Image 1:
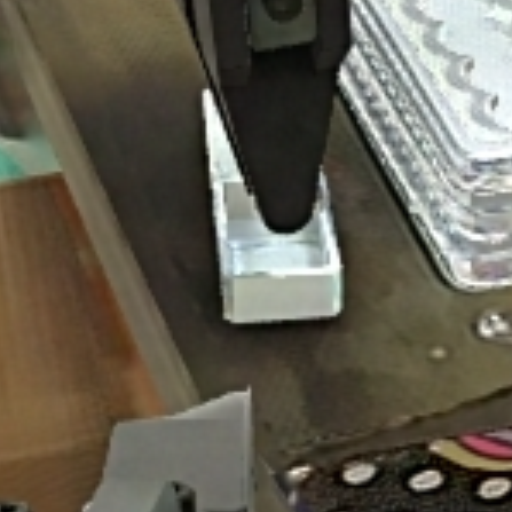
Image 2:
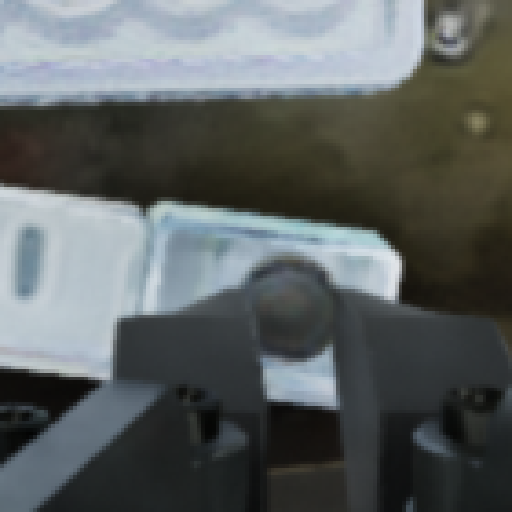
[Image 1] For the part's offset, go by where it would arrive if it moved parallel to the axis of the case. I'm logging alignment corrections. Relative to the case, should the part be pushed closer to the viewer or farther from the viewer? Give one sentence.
It should be pushed farther from the viewer.
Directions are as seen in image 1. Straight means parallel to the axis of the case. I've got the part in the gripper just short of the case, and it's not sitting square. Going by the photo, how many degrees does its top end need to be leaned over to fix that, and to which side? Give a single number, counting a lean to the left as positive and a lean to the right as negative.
-6°
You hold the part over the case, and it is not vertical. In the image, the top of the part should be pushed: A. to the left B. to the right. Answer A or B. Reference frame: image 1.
B
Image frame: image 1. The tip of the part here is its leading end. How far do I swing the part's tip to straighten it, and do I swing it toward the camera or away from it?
7°, away from the camera
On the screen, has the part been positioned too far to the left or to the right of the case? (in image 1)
It has been positioned too far to the right.
